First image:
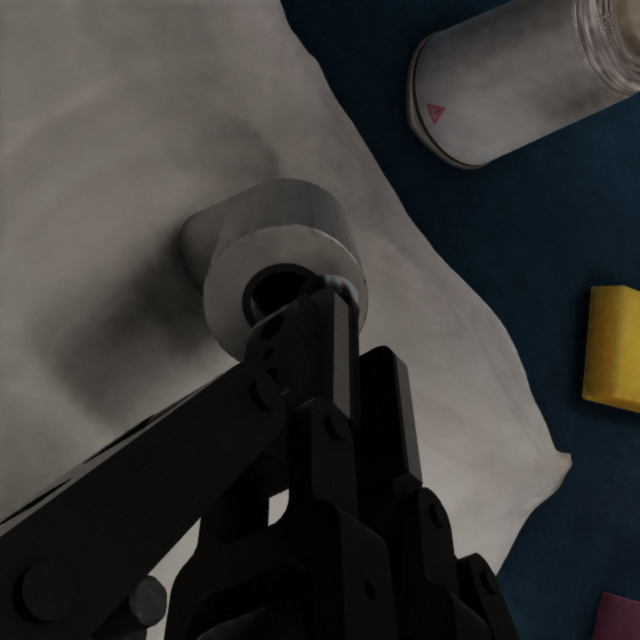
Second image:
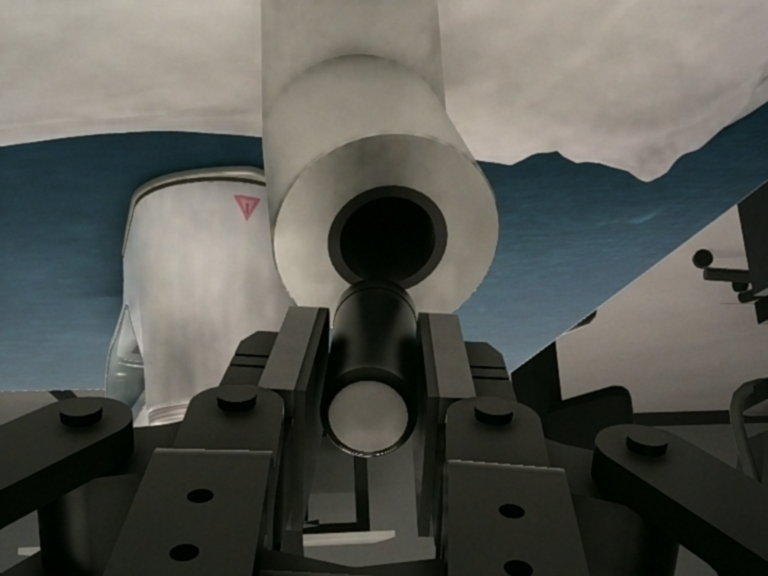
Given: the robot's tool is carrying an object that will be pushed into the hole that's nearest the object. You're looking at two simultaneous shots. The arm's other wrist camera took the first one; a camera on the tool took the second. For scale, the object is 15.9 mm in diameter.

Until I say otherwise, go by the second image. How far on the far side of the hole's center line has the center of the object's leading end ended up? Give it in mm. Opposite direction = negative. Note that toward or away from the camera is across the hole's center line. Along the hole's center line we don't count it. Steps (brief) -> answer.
The second image: leading end at [375, 316], hole at [388, 241]
The first image: leading end at [328, 298], hole at [285, 304]
Let g be the gap along the axis, d the offset away from the second image's camera, and s the offset to the right in the second image
s ≈ -6.5 mm
In the second image it looks 13.1 mm out along the axis: 0.48 g + 0.88 d + 0.03 s = 13.1
In the first image it looks -1.9 mm out along the axis: 0.41 g - 0.79 d - 0.47 s = -1.9
Solving: g = 8.3 mm, d = 10.6 mm
Answer: 10.6
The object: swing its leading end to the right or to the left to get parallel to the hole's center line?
Left
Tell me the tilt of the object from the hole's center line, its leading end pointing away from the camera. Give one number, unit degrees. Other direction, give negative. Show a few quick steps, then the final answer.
Leading end at [375, 316]
30 mm back along its center line: [371, 377]
If it were straight, that would be at [401, 410]
The difference has a component of 35.9 px nearer to the camera
At about 4.77 px/mm, that's 35.9 / 4.77 = 7.5 mm
Its rear end leans asin(7.5 / 30) = 14° that way, so its leading end points further from the camera
Answer: 14
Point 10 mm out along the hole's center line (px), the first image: [285, 319]
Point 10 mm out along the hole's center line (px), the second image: [396, 265]
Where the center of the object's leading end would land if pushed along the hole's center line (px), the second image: [369, 294]
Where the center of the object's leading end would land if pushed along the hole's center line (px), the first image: [326, 286]
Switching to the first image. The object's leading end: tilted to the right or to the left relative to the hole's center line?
Right
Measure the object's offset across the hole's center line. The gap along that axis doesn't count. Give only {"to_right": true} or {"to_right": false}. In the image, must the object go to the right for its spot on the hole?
{"to_right": false}
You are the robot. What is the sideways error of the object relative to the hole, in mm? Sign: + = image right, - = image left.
+11.4 mm
